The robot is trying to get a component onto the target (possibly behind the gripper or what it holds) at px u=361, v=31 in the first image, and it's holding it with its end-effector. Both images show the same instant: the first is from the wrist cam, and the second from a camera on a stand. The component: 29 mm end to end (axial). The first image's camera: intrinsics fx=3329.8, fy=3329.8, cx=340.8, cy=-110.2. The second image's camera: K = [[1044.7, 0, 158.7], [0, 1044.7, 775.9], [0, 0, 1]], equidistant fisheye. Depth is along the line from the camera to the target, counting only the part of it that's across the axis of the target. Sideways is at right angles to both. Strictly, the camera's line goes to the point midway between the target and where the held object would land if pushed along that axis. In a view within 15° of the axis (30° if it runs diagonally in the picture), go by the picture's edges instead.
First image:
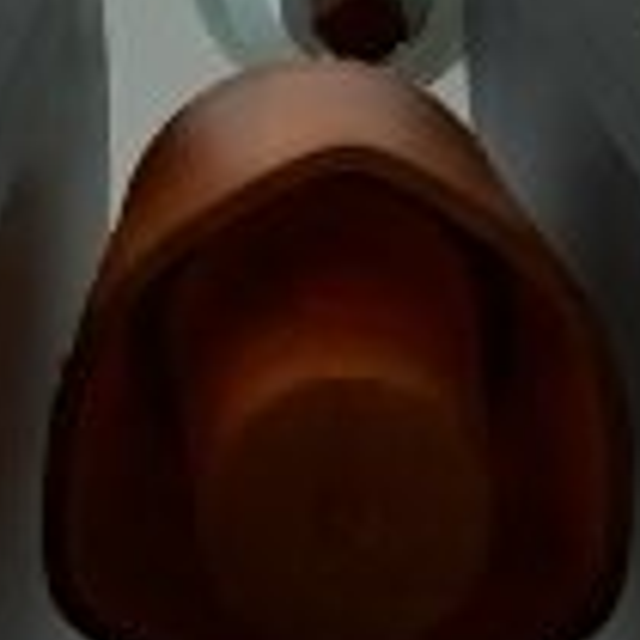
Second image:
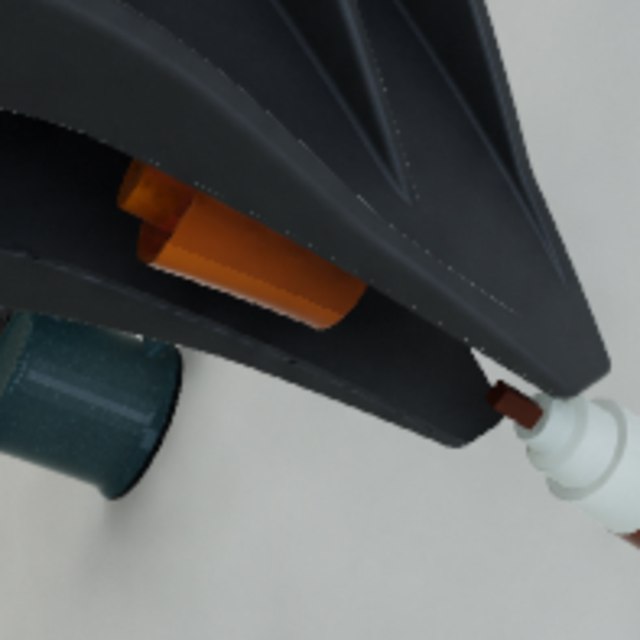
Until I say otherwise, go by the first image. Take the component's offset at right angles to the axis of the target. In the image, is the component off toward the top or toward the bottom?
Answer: Bottom
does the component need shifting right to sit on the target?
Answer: yes
